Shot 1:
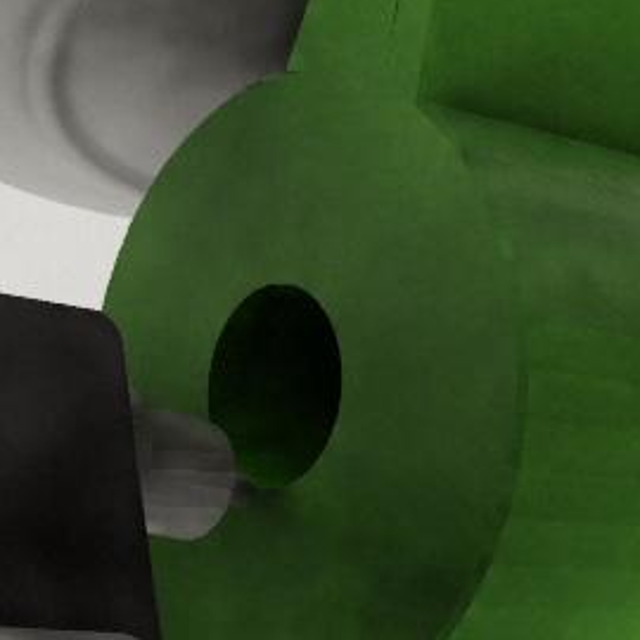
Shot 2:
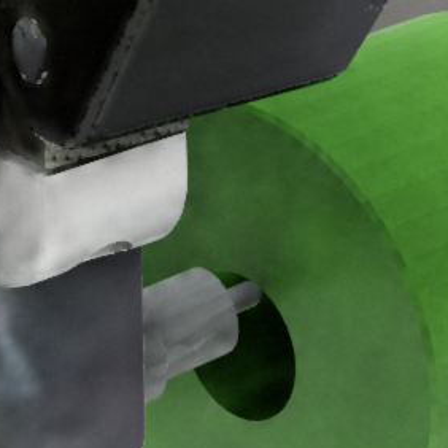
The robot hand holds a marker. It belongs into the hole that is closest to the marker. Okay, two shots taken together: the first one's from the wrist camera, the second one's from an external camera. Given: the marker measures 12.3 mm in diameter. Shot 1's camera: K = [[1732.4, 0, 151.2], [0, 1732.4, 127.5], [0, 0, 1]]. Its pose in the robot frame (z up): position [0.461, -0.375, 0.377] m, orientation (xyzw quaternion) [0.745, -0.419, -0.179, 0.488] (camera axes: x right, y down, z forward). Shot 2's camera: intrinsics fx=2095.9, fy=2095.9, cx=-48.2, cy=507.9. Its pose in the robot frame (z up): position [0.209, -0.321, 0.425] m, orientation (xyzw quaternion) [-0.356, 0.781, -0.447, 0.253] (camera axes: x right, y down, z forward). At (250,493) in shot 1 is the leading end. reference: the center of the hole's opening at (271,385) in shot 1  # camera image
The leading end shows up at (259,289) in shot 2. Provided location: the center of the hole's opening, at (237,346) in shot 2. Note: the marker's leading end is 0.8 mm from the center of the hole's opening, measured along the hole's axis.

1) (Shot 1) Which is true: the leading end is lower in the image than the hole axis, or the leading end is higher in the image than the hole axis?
lower
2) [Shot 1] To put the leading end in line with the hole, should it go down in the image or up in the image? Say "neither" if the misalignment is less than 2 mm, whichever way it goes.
up
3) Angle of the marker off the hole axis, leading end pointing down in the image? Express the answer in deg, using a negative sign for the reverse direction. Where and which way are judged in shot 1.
6.9
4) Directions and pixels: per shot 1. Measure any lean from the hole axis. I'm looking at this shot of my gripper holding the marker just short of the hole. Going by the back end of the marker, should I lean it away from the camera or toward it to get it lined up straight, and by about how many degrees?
Away from the camera, 4.5°
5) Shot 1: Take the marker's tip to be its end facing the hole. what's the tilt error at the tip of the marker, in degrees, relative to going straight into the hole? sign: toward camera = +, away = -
-4.5°
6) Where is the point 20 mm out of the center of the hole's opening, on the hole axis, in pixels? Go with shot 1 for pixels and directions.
(75,362)
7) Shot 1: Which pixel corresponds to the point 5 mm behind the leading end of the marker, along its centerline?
(207,482)
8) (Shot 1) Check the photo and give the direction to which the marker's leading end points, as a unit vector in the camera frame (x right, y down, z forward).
[0.73, 0.30, 0.61]
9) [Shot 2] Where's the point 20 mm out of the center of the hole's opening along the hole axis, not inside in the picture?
(101,405)
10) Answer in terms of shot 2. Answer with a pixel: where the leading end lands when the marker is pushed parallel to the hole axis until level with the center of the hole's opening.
(264,287)
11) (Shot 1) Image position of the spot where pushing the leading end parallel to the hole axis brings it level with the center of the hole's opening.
(257,493)
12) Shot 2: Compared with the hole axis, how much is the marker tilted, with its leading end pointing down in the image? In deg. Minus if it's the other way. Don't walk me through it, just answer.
-0.4
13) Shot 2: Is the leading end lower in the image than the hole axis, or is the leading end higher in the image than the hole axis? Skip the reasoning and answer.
higher
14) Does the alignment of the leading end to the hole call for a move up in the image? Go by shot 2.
no
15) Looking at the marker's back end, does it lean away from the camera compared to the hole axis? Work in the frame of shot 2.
yes
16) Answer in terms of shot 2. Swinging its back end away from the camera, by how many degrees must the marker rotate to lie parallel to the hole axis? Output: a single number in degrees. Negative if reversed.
-8.2
